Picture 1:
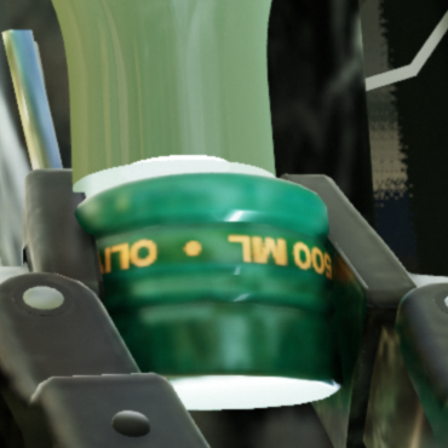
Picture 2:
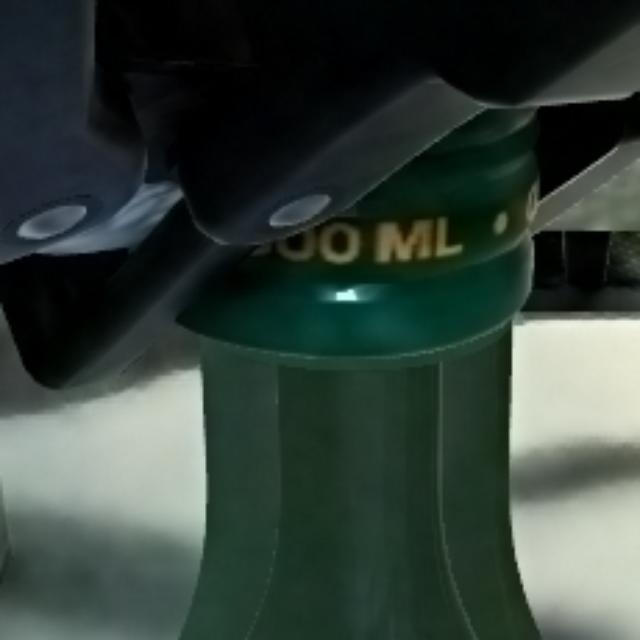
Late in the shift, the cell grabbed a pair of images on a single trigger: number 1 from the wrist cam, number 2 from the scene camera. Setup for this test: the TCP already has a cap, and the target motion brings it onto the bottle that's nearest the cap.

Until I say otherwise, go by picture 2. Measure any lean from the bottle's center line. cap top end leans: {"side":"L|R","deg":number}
{"side":"R","deg":2}
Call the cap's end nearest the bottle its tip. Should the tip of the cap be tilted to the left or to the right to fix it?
The tip should be tilted to the right.
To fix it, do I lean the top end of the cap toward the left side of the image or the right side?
Left side
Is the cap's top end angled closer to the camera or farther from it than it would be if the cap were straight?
It's angled closer to the camera.
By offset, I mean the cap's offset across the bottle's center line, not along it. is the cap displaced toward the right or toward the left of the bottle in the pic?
toward the left
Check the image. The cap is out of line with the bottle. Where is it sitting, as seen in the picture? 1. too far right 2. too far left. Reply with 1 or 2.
2
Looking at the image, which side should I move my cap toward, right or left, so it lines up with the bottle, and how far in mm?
Right, 1.9 mm
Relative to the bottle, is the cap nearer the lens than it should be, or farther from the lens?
Nearer
